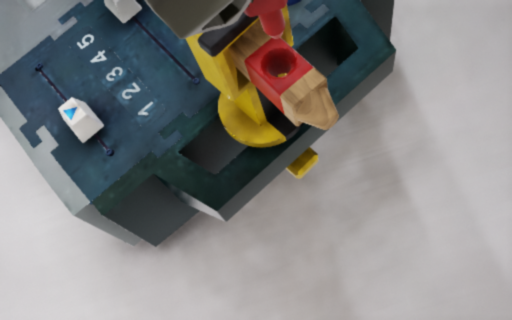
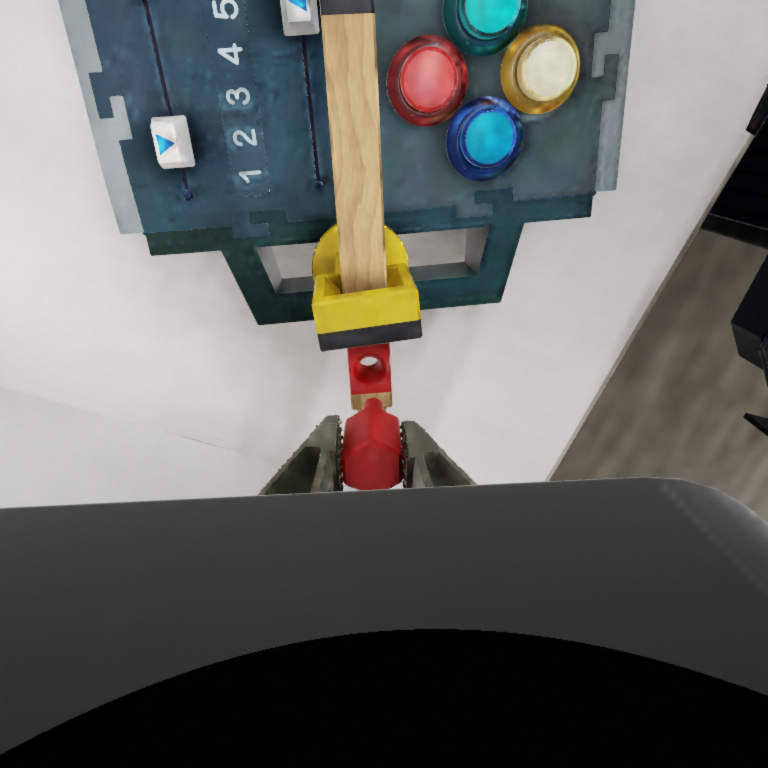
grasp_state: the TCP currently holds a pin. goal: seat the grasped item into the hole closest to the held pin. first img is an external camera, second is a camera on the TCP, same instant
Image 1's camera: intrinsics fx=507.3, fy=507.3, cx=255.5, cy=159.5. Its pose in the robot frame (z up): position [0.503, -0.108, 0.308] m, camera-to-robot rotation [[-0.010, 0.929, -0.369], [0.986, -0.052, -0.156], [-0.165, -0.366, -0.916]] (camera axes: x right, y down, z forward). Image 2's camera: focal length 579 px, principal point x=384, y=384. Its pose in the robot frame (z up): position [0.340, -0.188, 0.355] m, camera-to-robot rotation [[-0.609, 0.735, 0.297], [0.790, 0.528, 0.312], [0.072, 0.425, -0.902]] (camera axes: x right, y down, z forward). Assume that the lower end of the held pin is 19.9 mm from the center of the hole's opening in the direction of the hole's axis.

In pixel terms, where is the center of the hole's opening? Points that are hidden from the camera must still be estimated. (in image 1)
x=278, y=63

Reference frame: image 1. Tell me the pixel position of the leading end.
x=277, y=35

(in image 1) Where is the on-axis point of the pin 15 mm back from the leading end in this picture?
x=267, y=5

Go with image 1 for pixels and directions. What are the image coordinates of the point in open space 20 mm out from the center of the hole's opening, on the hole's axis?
x=270, y=29

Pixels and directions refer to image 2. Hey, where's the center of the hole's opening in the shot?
x=369, y=369

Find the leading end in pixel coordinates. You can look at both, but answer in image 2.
x=373, y=400

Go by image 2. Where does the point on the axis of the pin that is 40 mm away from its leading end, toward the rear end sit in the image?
x=372, y=462

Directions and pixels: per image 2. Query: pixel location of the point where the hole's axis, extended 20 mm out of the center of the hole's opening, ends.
x=372, y=392

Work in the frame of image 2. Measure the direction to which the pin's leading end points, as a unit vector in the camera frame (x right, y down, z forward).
[-0.01, -0.41, 0.91]

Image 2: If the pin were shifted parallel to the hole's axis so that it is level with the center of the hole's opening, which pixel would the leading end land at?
x=370, y=377

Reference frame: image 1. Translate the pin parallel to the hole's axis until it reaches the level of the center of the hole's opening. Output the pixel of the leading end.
x=284, y=68

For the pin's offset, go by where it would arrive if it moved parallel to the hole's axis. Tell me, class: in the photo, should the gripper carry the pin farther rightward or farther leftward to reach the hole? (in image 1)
It should carry it farther leftward.

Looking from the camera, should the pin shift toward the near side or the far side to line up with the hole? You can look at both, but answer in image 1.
Far side

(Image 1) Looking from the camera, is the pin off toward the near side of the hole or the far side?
Near side
